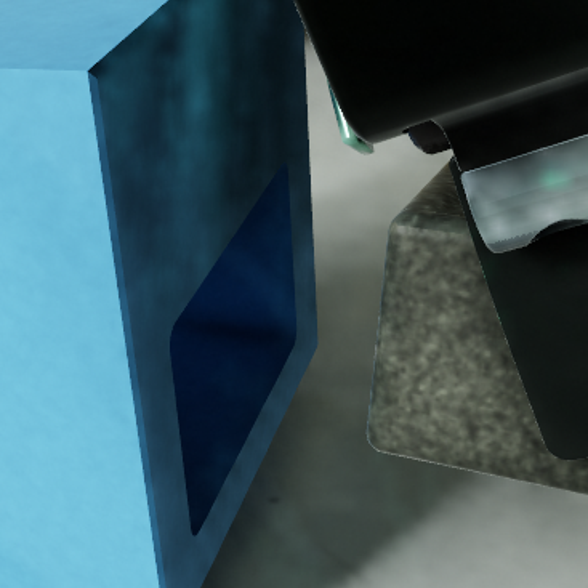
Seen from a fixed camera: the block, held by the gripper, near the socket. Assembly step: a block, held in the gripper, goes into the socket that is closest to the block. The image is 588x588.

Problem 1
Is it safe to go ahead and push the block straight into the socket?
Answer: Not yet. Swing the block's tail end 3° toward the top of the picture, pivoting on its leading end. Twist it 14° counterclockwise, as seen from its tail end. Move the block 10.1 mm toward the bottom of the picture and 5.7 mm to the near side. Then push it straight in.
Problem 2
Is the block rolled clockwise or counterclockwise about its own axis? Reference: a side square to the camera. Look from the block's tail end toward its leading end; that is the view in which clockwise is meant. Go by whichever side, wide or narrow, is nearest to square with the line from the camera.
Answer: counterclockwise
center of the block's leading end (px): (413, 284)
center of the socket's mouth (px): (243, 337)
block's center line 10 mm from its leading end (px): (485, 295)
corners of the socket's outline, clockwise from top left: (287, 156), (297, 339), (192, 544), (167, 333)
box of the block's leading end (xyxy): [360, 145, 455, 452]
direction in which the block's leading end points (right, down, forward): [-0.91, -0.16, 0.39]
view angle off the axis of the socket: 73°
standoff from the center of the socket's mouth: 22.2 mm
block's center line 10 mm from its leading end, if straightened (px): (486, 290)
